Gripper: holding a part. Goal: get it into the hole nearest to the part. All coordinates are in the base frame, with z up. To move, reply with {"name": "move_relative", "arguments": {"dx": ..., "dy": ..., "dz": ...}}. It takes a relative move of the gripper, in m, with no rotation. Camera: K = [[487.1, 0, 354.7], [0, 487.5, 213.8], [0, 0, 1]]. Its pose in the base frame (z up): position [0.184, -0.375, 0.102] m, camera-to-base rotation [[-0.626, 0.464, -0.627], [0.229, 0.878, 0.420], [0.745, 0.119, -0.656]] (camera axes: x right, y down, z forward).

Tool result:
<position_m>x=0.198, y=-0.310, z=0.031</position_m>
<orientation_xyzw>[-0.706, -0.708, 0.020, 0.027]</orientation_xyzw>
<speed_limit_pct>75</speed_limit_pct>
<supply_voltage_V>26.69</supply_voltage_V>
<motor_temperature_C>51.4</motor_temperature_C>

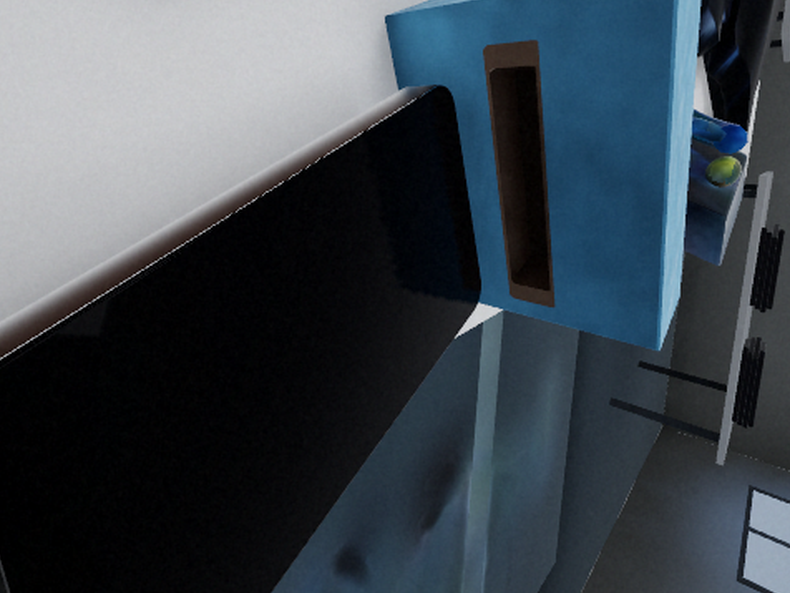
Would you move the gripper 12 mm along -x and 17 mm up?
{"name": "move_relative", "arguments": {"dx": -0.012, "dy": 0.000, "dz": 0.017}}
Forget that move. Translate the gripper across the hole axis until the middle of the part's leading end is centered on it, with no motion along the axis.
{"name": "move_relative", "arguments": {"dx": 0.000, "dy": 0.004, "dz": 0.014}}
